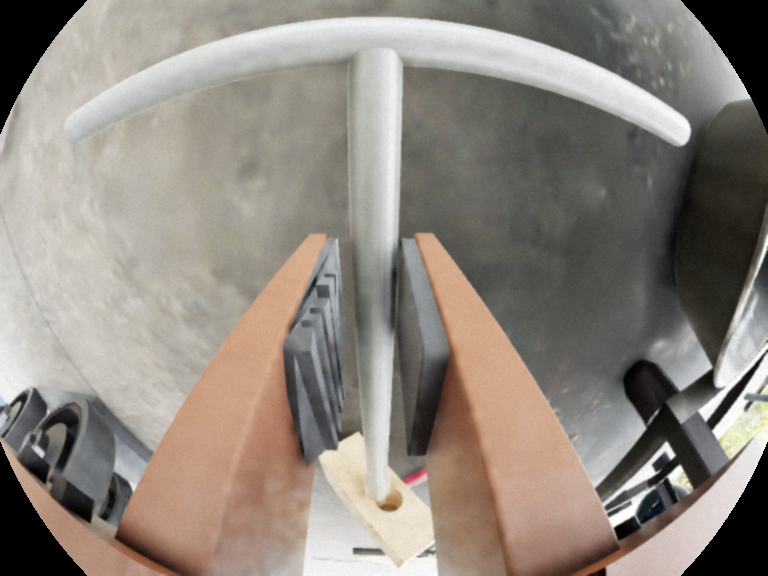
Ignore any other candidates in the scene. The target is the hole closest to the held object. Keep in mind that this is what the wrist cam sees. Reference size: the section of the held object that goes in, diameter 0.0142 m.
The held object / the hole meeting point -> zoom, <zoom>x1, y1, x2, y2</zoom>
<zoom>350, 440, 450, 540</zoom>
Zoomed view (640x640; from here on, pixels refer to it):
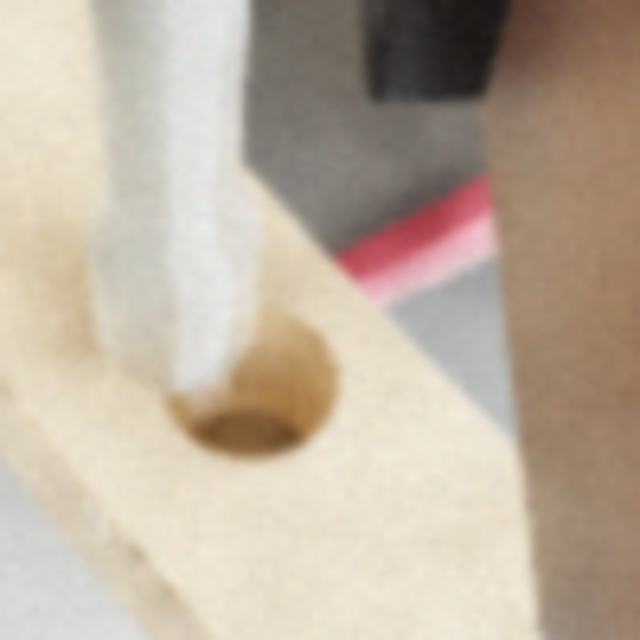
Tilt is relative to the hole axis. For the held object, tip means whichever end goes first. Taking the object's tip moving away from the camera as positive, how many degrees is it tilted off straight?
2°
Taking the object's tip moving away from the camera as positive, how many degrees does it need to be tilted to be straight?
-2°
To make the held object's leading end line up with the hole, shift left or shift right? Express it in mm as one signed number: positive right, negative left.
7.2
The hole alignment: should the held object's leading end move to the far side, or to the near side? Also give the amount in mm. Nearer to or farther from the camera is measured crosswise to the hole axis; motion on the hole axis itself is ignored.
Near side, 4.5 mm
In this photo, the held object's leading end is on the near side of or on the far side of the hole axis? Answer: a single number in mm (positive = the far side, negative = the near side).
4.5
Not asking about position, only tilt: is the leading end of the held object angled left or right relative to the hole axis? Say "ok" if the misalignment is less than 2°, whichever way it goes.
ok
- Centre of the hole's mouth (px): [250, 381]
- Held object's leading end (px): [174, 323]
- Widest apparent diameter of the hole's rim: 178 px
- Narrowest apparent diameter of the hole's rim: 153 px
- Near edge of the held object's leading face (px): [172, 392]
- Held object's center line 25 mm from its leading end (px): [172, 236]
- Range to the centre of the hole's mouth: 18.8 cm
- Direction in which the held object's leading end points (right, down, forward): [-0.01, 0.86, 0.52]
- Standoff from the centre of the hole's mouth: 4.7 mm
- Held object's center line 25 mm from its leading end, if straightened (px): [170, 227]
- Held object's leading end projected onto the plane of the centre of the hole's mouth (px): [175, 339]
